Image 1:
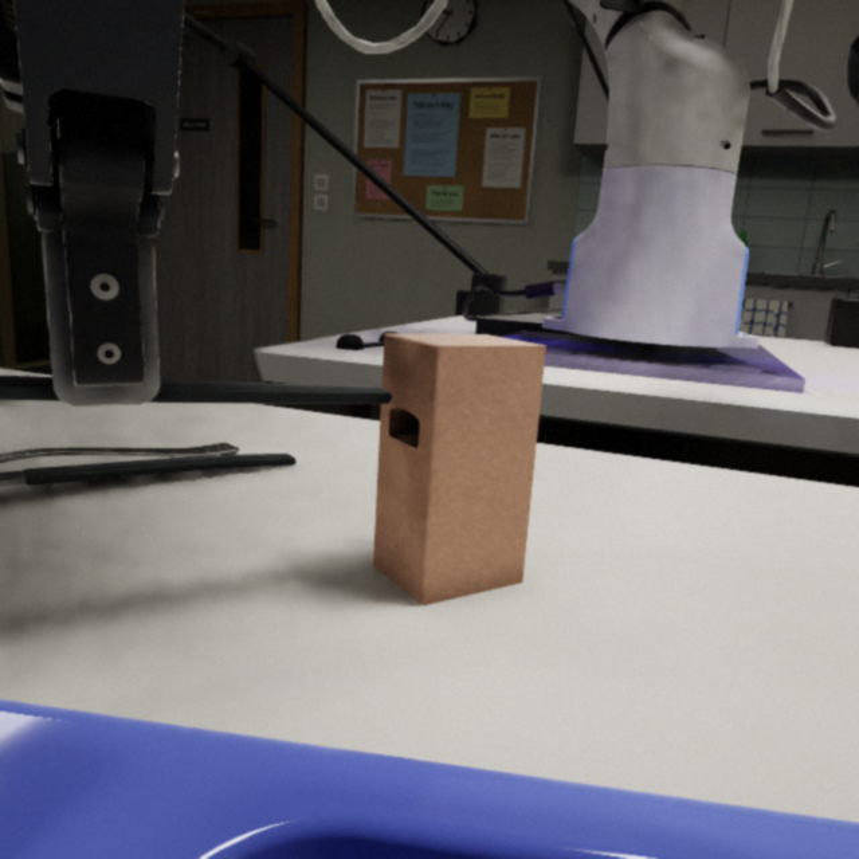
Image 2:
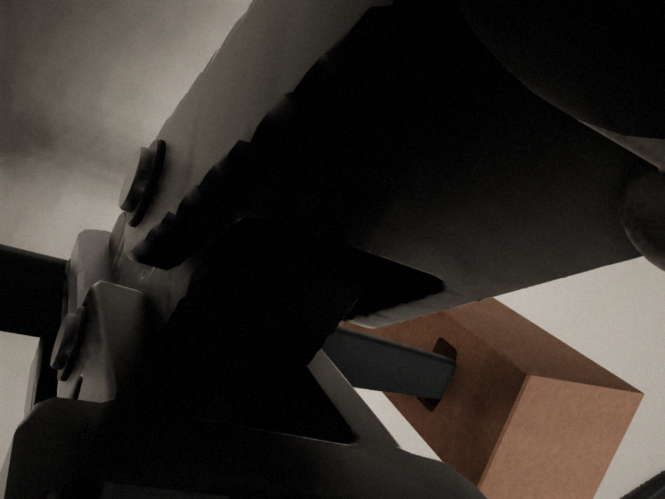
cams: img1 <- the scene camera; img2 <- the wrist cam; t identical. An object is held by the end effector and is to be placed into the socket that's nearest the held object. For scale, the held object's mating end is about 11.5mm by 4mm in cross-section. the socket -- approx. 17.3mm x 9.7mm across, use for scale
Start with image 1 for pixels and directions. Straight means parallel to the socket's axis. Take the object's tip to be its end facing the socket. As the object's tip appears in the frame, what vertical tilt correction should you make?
Tip tilted up
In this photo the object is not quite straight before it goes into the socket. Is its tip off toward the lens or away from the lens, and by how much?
Toward the lens, 3°
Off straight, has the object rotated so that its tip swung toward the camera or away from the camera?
Toward the camera
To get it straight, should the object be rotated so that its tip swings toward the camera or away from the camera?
Away from the camera
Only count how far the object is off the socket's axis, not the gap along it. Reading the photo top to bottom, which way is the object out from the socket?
Toward the top
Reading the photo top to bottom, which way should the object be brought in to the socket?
Toward the bottom
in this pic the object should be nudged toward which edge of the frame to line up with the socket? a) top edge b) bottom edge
b
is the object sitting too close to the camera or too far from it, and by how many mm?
too far from the camera, 1 mm
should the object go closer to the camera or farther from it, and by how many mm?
closer to the camera, 1 mm
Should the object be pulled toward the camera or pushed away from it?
pulled
